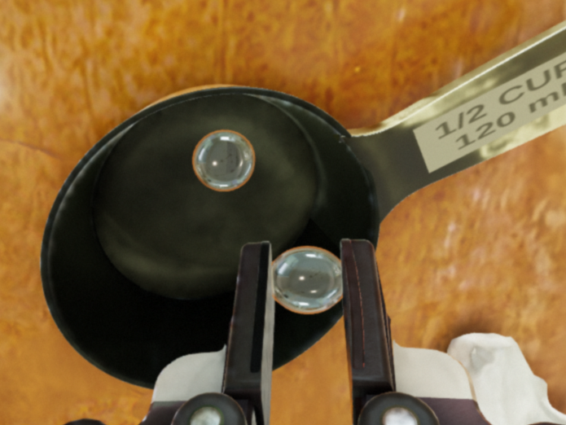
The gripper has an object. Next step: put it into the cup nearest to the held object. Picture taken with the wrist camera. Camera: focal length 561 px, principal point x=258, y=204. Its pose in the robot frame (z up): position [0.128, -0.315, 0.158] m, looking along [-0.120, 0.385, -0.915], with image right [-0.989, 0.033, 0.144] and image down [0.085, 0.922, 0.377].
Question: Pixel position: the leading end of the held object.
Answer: x=307, y=269

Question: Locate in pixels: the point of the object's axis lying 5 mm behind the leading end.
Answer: x=307, y=285

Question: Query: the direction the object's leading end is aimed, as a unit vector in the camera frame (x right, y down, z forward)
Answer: [0.06, -0.63, 0.78]

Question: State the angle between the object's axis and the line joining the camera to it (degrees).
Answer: 45.4°

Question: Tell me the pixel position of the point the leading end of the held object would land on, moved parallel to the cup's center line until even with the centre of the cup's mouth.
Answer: x=295, y=244

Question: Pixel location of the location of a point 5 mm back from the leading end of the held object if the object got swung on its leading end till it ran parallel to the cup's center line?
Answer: x=312, y=280

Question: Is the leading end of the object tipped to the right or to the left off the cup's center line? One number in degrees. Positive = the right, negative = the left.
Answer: 15.1

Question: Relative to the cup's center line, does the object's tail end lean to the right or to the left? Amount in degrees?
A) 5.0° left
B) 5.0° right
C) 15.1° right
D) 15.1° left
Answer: D

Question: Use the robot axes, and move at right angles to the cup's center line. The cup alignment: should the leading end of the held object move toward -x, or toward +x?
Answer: +x

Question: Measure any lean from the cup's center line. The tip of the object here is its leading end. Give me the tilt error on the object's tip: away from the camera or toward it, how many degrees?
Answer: Toward the camera, 13.4°

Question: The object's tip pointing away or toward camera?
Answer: toward

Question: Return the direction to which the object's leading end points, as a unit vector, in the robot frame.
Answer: [-0.20, -0.28, -0.94]

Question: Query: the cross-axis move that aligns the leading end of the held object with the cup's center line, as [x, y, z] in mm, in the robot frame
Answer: [19.7, 1.3, 0.0]

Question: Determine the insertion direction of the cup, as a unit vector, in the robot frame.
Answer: [0.00, 0.00, -1.00]

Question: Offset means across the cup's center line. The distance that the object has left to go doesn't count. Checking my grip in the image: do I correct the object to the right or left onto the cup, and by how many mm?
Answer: Left, 20 mm

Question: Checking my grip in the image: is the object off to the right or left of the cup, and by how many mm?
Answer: Right, 20 mm
